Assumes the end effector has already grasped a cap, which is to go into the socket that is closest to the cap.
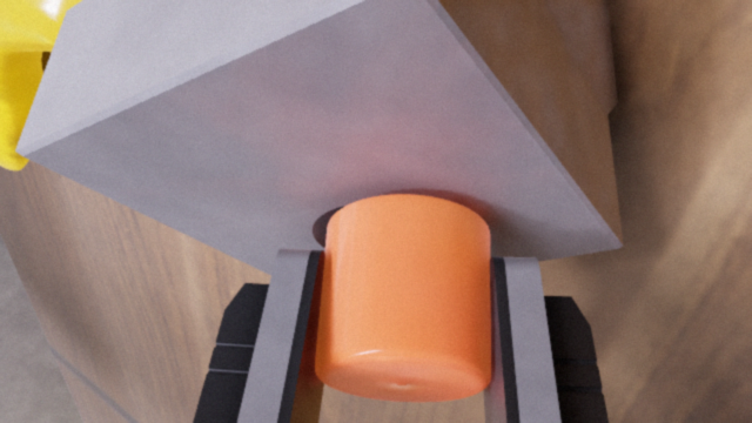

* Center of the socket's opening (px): [390, 237]
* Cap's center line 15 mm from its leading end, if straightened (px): [404, 322]
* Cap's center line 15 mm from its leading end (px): [404, 320]
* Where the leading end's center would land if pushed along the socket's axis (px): [408, 219]
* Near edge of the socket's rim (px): [391, 201]
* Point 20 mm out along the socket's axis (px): [384, 346]
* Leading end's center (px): [407, 235]
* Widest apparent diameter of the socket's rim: 157 px
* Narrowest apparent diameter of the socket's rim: 64 px
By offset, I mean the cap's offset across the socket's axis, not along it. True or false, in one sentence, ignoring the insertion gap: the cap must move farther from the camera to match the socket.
True, it must move farther from the camera.
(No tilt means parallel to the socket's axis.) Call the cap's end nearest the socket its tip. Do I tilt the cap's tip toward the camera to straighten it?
Yes.
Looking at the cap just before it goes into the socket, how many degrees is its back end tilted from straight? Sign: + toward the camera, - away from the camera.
+3°
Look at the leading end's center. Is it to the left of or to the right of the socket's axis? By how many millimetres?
3 mm right
